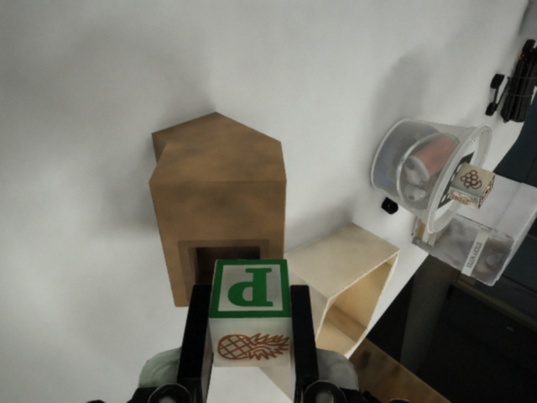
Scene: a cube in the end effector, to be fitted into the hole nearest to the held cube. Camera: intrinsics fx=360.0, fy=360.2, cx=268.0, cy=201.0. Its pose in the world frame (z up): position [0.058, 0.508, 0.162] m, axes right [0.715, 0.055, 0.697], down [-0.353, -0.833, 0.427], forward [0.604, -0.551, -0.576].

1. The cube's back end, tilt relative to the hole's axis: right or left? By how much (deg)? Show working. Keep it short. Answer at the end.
Leading end at (252, 283)
20 mm back along its center line: (251, 322)
If it were straight, that would be at (252, 322)
The difference has a component of 0.9 px left
At about 2.61 px/mm, that's 0.9 / 2.61 = 0.3 mm
Its back end leans asin(0.3 / 20) = 1° that way, so its leading end points right
Final answer: Left, 1°
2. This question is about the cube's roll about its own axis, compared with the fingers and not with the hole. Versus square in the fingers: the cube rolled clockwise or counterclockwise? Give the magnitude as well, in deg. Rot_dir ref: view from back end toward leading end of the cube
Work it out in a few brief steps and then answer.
Across its leading end, its midline runs from (218, 283) to (287, 283)
Square in the fingers, that would run from (218, 283) to (287, 283)
So it's rolled about 0°
Final answer: 0°
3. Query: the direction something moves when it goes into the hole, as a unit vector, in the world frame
[0.67, 0.01, -0.74]
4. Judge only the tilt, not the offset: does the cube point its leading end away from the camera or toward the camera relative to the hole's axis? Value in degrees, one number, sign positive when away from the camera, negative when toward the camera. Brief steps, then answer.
If it were straight, the cube would be seen about 47° from end-on
It's seen about 47° from end-on
Its back end leans 47 - 47 = 0°
Final answer: 0
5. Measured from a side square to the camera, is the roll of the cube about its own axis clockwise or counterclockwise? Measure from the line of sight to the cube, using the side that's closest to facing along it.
Counterclockwise
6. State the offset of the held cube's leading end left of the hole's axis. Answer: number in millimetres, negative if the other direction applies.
-12.3
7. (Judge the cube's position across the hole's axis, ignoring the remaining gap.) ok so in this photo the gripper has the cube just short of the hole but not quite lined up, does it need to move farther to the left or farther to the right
farther to the left
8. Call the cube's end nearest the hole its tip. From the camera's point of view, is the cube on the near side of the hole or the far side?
The near side.
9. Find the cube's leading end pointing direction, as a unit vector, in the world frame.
[0.68, 0.02, -0.73]
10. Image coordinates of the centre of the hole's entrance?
(225, 272)
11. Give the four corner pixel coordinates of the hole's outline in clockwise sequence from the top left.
(187, 247), (260, 245), (260, 295), (195, 297)
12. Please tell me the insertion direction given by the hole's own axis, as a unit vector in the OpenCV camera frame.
[-0.04, -0.56, 0.83]
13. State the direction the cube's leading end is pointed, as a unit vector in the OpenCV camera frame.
[-0.02, -0.57, 0.82]
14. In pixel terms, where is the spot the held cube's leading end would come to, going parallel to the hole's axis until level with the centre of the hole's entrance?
(252, 256)
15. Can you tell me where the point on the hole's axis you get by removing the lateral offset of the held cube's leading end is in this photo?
(223, 300)
